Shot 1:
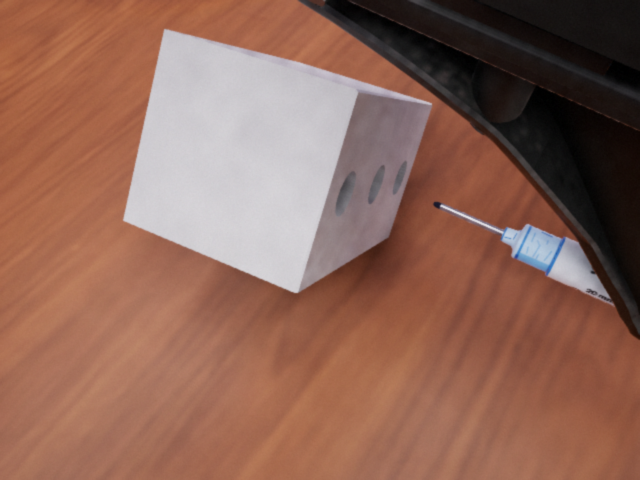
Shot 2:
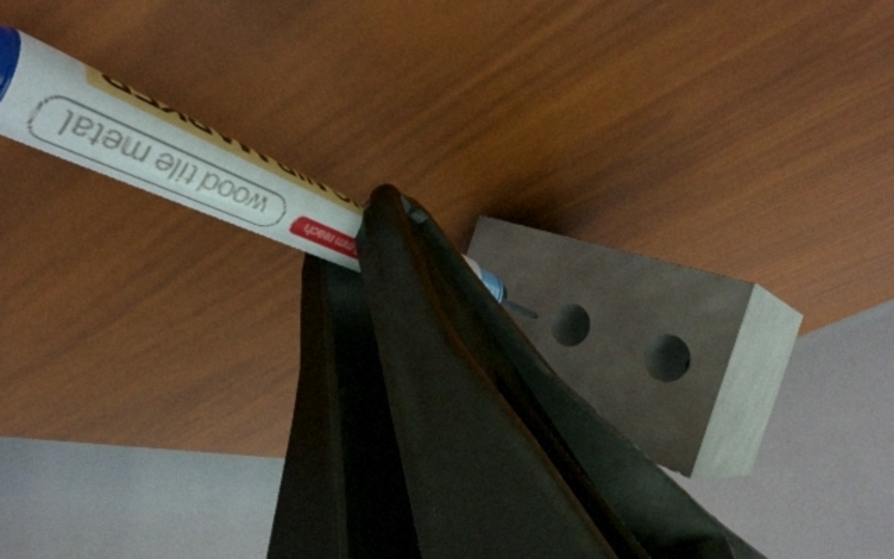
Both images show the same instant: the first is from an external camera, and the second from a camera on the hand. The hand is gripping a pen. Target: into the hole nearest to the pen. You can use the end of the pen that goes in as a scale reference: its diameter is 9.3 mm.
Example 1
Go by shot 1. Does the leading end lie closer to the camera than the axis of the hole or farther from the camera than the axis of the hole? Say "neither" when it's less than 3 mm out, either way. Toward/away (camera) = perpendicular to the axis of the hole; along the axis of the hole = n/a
neither
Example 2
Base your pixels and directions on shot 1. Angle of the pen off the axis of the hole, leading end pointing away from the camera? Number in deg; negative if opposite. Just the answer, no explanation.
0
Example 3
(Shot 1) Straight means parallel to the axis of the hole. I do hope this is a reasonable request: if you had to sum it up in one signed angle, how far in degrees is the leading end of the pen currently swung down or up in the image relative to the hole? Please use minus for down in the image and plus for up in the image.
+4°
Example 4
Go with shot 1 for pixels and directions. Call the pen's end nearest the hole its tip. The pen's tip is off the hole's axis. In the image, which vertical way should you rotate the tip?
Down
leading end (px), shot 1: x=433, y=203
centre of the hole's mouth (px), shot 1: x=376, y=184
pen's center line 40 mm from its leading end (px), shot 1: x=583, y=268
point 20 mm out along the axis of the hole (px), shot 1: x=447, y=209
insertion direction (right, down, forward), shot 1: [-0.89, -0.35, 0.28]
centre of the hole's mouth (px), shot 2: x=570, y=325
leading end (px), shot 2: x=536, y=316
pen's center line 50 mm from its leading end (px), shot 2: x=408, y=259
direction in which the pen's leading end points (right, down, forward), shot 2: [0.57, 0.25, 0.78]
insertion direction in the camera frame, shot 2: [0.61, 0.19, 0.77]
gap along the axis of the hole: 16.0 mm
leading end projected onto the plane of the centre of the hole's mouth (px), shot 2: x=568, y=326
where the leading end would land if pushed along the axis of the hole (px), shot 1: x=377, y=183
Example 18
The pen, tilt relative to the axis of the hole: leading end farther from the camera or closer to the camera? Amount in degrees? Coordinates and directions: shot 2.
farther, 1 deg
